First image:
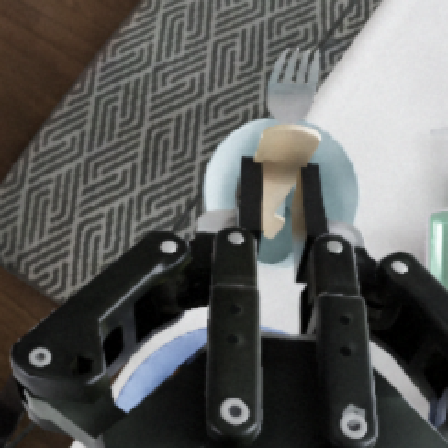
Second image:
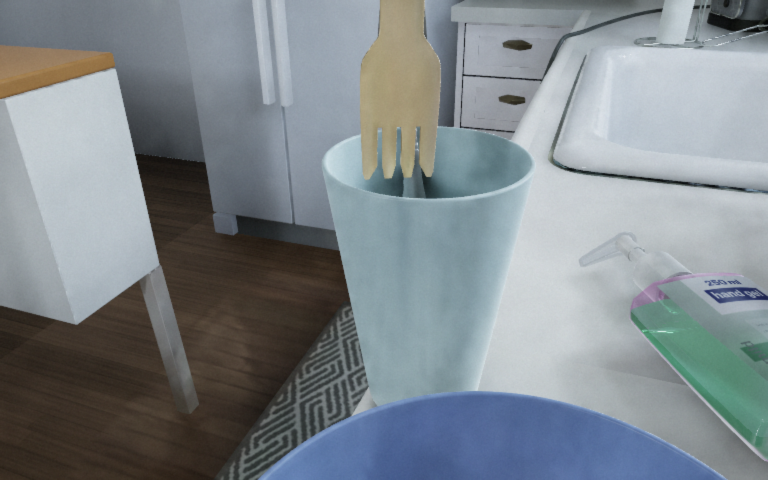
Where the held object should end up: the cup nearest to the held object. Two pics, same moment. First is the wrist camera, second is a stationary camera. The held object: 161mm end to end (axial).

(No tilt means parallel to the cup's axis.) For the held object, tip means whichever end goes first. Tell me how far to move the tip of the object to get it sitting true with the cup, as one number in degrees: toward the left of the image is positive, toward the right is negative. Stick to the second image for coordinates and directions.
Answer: -2°

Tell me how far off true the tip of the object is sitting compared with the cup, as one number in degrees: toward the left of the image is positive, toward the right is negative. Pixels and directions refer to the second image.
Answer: 2°

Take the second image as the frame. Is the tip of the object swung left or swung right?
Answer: It's swung left.

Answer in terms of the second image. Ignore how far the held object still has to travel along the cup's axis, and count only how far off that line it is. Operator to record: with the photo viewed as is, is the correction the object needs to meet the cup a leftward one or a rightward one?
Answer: Rightward

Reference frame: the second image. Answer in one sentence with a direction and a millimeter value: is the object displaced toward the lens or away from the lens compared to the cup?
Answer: It is displaced 30 mm toward the lens.

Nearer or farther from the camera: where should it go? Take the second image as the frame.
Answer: farther

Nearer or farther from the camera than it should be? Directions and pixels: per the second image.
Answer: nearer
